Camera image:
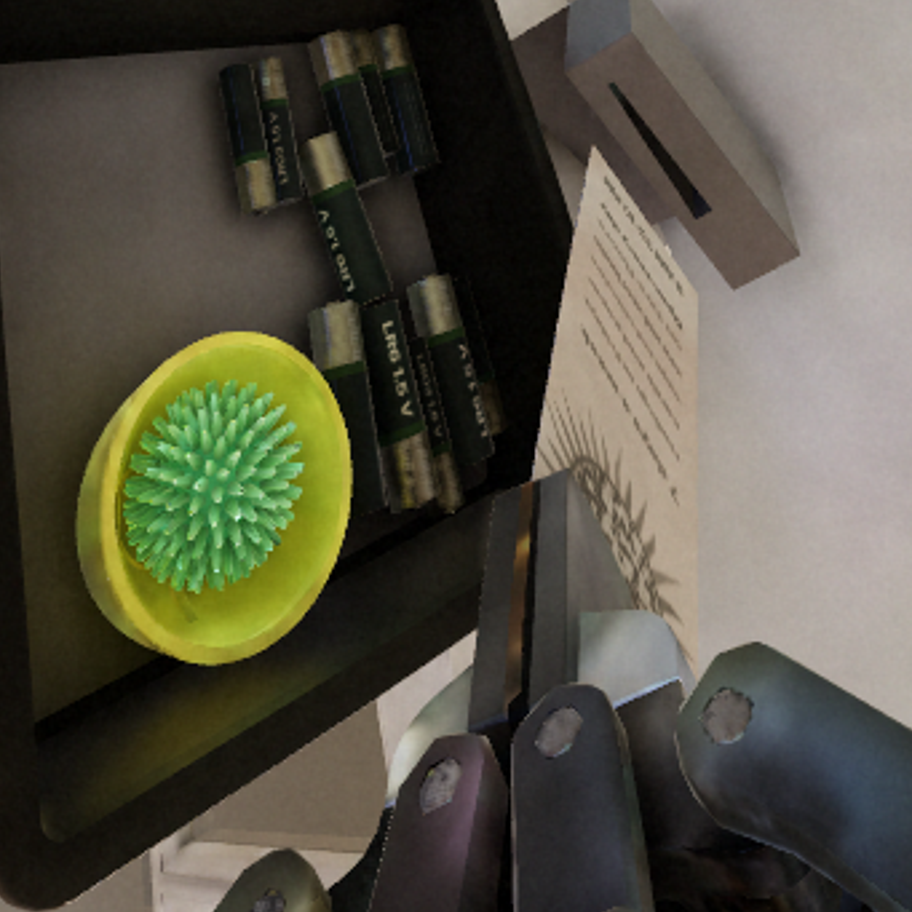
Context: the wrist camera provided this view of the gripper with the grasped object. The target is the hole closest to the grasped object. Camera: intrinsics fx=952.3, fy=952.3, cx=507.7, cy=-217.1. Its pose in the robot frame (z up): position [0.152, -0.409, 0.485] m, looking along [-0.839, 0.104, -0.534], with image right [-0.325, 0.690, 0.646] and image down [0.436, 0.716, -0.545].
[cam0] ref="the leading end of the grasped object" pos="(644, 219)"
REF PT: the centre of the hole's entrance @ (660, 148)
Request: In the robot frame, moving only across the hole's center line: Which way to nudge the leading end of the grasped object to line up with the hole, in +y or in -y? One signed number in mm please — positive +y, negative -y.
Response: +2.9

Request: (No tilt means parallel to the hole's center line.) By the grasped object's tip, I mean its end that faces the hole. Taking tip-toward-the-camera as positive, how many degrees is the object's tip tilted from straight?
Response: -15 degrees

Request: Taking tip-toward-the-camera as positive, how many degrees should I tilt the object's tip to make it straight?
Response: 15 degrees

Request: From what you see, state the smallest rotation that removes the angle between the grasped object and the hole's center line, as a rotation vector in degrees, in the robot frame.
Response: [-4, 7, 13]

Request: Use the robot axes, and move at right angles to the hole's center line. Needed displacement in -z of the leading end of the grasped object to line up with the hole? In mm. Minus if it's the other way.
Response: -5.8

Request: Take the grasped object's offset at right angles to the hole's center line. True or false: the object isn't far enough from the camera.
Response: False

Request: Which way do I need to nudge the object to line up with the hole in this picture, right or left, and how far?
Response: Right, 6.6 mm

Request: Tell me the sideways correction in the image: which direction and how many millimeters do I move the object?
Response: Right, 6.6 mm

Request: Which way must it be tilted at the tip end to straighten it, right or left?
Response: left

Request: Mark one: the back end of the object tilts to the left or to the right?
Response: left

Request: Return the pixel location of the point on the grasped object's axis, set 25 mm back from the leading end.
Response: (642, 259)

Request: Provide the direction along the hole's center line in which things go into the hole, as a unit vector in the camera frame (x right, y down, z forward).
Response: [0.10, -0.23, 0.97]

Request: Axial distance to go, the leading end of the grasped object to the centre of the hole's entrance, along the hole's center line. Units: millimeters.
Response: 32.0 mm

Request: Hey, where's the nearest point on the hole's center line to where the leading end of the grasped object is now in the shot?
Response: (667, 214)
